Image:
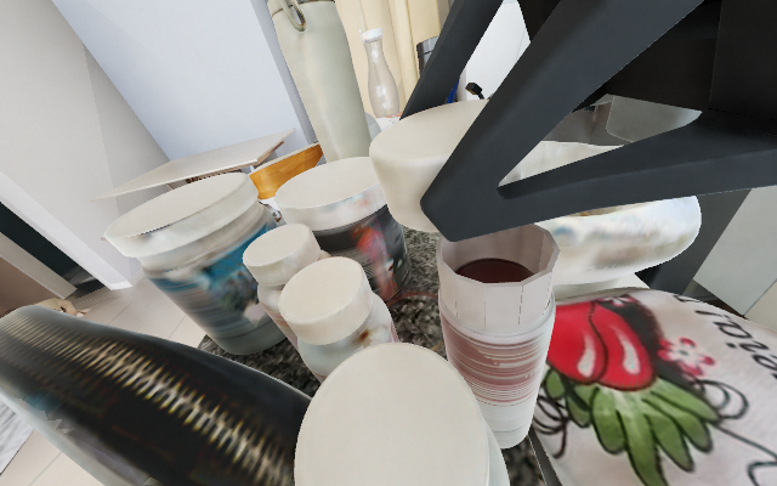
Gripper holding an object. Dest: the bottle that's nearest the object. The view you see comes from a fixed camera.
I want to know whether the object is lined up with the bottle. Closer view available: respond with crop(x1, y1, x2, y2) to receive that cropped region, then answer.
crop(350, 60, 690, 400)
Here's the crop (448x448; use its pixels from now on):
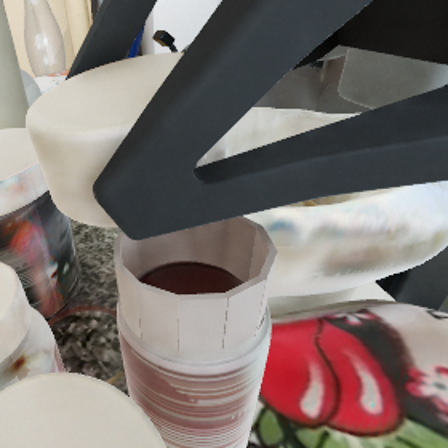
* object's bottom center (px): [132, 177]
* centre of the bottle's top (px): [188, 244]
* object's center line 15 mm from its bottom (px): [122, 117]
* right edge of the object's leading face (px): [223, 164]
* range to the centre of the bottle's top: 8.3 cm
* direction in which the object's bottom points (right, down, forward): [0.28, 0.73, 0.62]
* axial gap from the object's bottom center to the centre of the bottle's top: 13 mm
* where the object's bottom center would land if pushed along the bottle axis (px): [136, 221]
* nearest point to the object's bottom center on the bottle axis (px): [188, 196]
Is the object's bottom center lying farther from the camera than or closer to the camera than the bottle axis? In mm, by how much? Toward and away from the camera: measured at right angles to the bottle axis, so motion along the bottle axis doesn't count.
11 mm farther
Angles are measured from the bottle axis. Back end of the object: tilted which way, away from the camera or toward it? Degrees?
Toward the camera, 5°
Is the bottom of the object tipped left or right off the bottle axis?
right
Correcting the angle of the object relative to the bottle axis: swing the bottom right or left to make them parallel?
left
